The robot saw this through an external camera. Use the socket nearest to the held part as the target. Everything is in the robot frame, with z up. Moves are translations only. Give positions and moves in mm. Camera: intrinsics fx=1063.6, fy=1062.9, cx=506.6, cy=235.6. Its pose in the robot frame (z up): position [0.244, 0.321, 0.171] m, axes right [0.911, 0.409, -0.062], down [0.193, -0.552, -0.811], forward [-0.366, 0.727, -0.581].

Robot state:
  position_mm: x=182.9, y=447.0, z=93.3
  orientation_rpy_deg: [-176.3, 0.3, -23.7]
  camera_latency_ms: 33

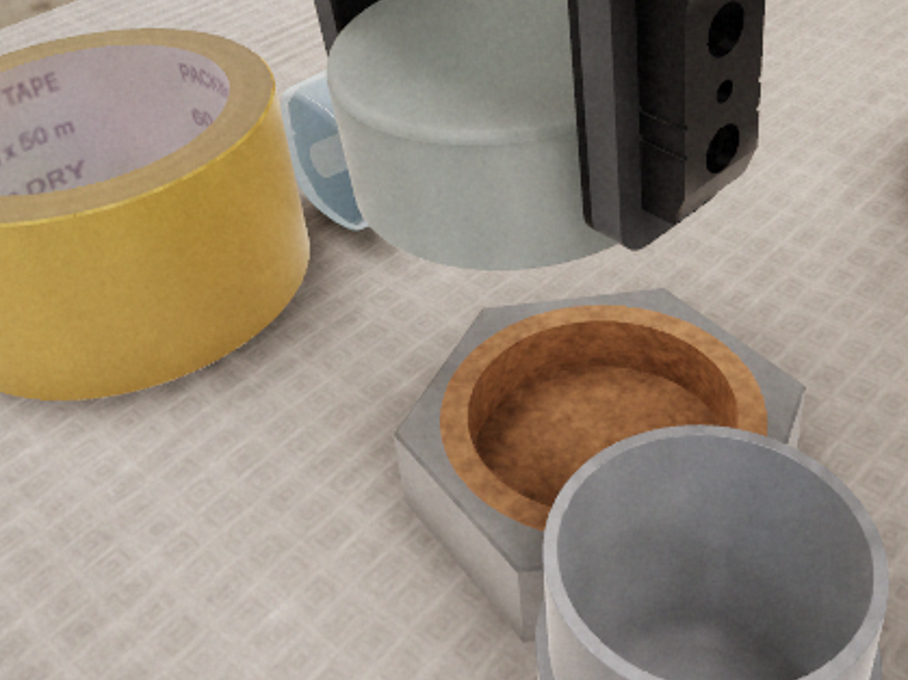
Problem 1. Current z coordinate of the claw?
93.3 mm
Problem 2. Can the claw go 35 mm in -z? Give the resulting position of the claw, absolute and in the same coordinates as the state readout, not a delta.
x=182.9, y=447.0, z=58.3
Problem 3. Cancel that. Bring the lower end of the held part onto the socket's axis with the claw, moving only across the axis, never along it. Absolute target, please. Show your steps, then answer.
Now at x=182.9, y=447.0, z=93.3
Move by x=7.2, y=14.8, z=0.0
x: 182.9 + 7.2 = 190.1
y: 447.0 + 14.8 = 461.8
z: 93.3 + 0.0 = 93.3
=> x=190.1, y=461.8, z=93.3
